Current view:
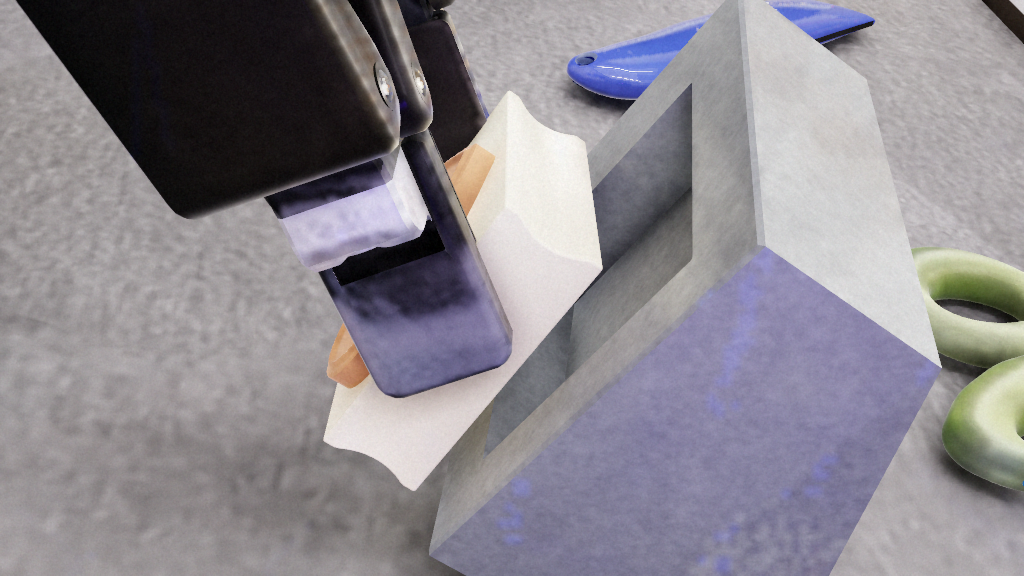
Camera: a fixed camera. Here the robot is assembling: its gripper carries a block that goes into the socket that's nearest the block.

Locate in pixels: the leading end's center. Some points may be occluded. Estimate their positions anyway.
[505, 306]
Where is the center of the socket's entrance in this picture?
[590, 265]
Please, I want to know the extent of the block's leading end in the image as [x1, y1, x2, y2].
[414, 142, 604, 493]
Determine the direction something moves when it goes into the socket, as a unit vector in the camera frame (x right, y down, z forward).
[0.82, 0.51, 0.27]
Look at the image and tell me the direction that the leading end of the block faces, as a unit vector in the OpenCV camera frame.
[0.81, 0.51, 0.27]
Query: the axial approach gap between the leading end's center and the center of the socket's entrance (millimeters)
5.4 mm
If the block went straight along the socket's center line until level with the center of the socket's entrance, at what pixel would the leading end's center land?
[530, 322]
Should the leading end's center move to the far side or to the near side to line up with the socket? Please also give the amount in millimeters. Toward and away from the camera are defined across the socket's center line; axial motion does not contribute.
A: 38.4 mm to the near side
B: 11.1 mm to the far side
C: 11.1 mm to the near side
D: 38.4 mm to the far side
C
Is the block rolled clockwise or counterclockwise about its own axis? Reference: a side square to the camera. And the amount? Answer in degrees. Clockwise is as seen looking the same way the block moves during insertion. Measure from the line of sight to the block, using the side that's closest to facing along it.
Clockwise, 25 deg
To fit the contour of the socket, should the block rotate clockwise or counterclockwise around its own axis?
Clockwise
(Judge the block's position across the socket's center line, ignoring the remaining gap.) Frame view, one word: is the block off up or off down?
down
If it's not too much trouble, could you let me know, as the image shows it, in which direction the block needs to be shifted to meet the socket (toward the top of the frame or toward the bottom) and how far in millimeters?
Toward the top of the frame, 13.8 mm
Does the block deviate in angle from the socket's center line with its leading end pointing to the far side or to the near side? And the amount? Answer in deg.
0 deg
